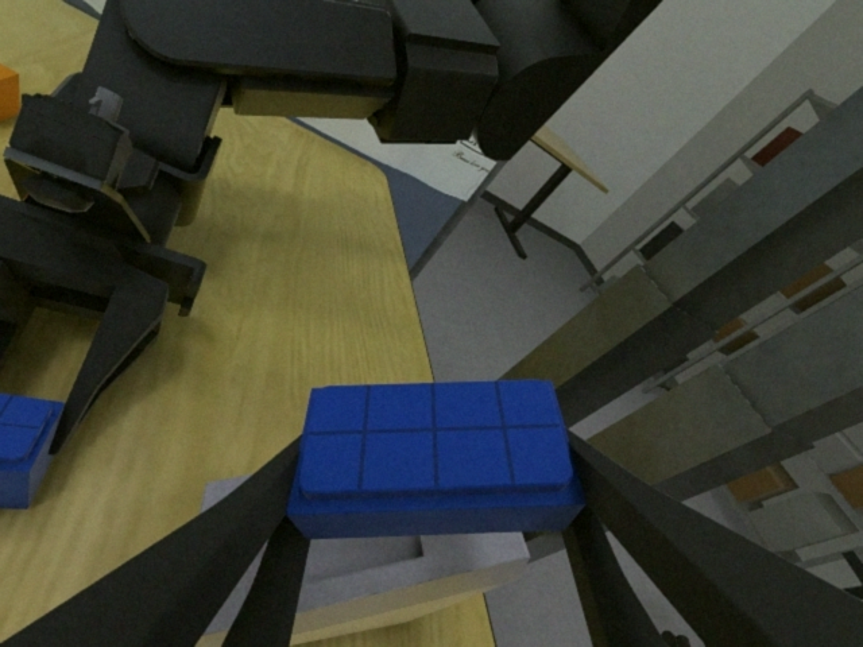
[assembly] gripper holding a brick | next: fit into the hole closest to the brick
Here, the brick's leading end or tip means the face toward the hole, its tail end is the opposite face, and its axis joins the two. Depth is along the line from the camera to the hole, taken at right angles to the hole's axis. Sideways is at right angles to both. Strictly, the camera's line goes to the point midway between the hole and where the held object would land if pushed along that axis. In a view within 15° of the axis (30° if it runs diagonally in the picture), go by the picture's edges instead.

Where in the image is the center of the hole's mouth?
(336, 527)
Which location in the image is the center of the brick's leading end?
(434, 471)
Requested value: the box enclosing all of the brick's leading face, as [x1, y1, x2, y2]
[306, 416, 565, 540]
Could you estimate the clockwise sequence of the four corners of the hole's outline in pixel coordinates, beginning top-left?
(255, 501), (409, 470), (424, 556), (244, 597)
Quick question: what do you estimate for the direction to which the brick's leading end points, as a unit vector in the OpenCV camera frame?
[0.01, 0.68, 0.74]
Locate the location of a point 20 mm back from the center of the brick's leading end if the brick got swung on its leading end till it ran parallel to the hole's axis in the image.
(433, 432)
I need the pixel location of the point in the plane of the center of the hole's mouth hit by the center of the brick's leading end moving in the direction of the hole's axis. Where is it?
(435, 556)
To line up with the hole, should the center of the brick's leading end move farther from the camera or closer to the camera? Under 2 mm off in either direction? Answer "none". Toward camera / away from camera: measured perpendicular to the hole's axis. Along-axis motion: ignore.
farther
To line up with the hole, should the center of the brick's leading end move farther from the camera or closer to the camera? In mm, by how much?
farther, 24.9 mm
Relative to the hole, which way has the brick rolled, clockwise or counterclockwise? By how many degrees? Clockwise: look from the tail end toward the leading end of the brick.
clockwise, 9.8°
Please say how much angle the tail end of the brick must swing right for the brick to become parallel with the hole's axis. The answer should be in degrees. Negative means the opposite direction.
1.0
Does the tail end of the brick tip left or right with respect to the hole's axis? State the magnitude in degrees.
left, 1.0°
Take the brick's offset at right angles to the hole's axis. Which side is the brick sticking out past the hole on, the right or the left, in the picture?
right
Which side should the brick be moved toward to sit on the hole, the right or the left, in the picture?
left
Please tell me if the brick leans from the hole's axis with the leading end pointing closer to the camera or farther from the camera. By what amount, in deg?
farther, 3.7°
